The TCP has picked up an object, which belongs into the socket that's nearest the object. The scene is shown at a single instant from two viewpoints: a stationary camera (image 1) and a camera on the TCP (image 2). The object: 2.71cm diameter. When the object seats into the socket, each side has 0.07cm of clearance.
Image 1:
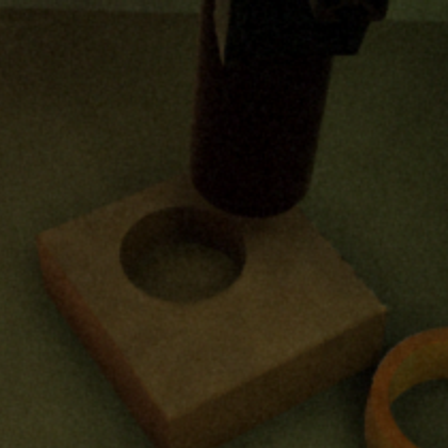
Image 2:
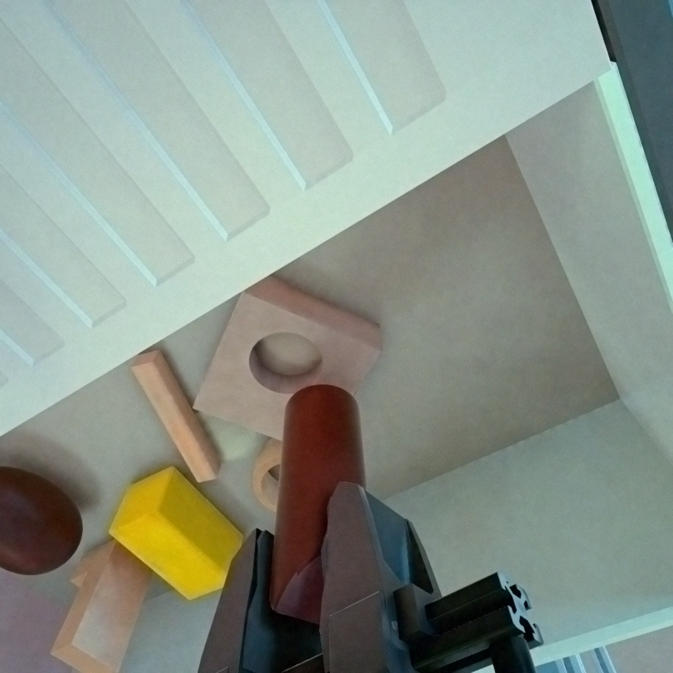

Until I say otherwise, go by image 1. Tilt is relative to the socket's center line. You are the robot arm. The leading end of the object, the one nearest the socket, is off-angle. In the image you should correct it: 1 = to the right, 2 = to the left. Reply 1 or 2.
1
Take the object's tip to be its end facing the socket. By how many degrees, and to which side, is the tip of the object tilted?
4° to the left
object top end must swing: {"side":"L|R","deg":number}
{"side":"L","deg":4}
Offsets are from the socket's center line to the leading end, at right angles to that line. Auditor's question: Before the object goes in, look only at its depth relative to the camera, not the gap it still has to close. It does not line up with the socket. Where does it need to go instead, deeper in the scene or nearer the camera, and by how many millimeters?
Nearer the camera, 7.5 mm
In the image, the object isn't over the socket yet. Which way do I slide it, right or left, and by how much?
Left, 14.9 mm
